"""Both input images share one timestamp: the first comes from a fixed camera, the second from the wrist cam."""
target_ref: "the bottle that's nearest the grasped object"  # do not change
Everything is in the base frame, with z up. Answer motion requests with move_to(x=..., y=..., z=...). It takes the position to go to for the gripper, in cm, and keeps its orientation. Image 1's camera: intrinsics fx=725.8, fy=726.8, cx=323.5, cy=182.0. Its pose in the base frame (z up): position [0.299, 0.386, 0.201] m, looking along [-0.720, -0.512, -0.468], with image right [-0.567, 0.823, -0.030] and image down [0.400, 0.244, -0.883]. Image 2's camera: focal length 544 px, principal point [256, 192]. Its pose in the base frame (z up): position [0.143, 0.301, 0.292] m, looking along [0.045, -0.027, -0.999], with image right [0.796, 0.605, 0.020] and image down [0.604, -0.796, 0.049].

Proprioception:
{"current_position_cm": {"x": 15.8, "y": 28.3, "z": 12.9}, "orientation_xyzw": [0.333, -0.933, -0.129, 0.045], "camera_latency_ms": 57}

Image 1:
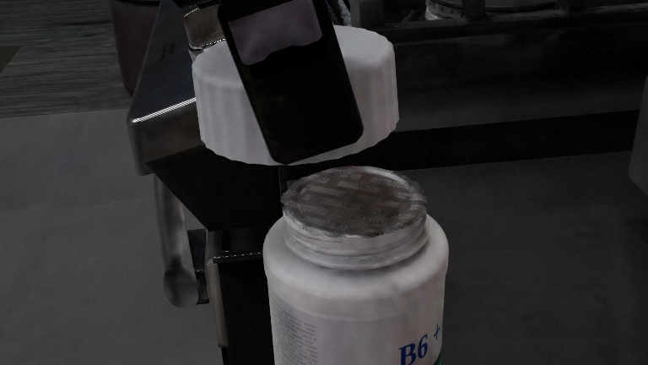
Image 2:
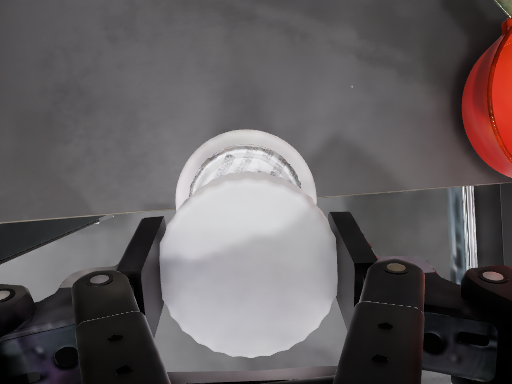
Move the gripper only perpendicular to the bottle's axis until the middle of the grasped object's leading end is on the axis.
move_to(x=14.9, y=29.4, z=12.9)
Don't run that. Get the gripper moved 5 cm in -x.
move_to(x=10.8, y=28.3, z=12.9)
